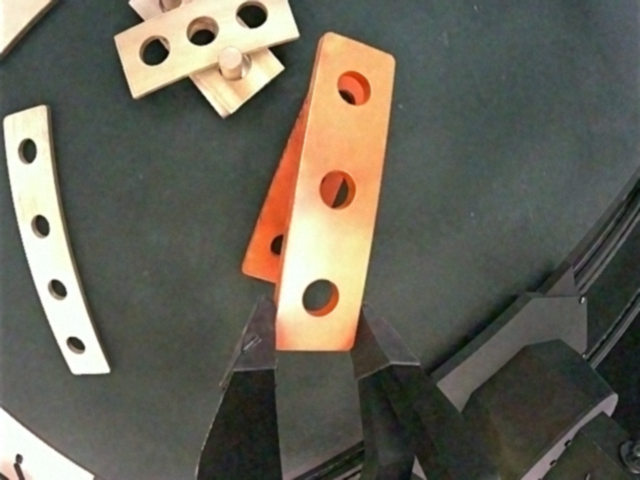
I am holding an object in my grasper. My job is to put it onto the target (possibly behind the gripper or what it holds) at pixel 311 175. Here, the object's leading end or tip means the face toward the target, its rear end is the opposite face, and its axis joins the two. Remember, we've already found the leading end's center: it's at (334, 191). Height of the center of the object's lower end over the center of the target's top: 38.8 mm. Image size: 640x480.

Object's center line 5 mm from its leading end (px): (340, 191)
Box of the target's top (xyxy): [239, 52, 384, 290]
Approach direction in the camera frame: [-0.24, -0.32, 0.92]
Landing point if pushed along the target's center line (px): (310, 176)
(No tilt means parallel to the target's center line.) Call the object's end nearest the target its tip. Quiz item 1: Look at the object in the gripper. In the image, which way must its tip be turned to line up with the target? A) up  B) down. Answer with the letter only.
A
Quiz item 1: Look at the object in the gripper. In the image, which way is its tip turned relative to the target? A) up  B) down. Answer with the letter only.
B
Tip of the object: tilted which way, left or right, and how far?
7.2° to the left
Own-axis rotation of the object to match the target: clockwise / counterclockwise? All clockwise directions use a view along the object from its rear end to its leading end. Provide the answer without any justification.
Clockwise
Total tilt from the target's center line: 13.2°
